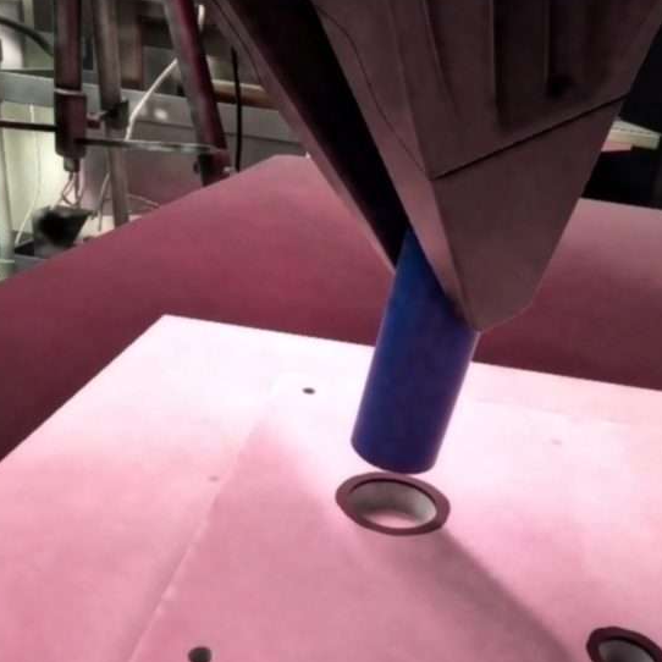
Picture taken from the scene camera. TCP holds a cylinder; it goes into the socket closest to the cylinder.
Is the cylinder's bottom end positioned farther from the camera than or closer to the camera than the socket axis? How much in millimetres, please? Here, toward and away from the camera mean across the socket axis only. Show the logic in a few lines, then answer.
Leading end at [392, 450], socket at [392, 501]
Gap along the axis ≈ 12.1 mm
Pushed straight in, it lands at [383, 506]
Its miss has a component of 6.2 px closer to the camera
Scale that way ≈ 2.85 px/mm
Offset = 6.2 / 2.85 = 2.2 mm
Answer: 2.2 mm closer
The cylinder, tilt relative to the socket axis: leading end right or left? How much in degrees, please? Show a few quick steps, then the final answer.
Leading end at [392, 450]
30 mm back along its center line: [440, 296]
If it were straight, that would be at [419, 290]
The difference has a component of 21.5 px right
At about 6.21 px/mm, that's 21.5 / 6.21 = 3.5 mm
Its tail end leans asin(3.5 / 30) = 7° that way, so its leading end points left
Answer: 7° left
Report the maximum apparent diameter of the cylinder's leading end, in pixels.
89
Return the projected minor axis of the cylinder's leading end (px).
44
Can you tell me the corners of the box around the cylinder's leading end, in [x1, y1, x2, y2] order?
[349, 427, 435, 476]
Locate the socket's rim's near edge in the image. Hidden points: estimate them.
[388, 527]
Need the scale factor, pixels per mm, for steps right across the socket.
5.2
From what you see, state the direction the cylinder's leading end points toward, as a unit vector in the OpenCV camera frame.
[-0.23, 0.84, 0.49]
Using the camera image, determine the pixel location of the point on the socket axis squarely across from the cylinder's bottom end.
[402, 446]
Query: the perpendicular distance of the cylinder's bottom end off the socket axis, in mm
2.7
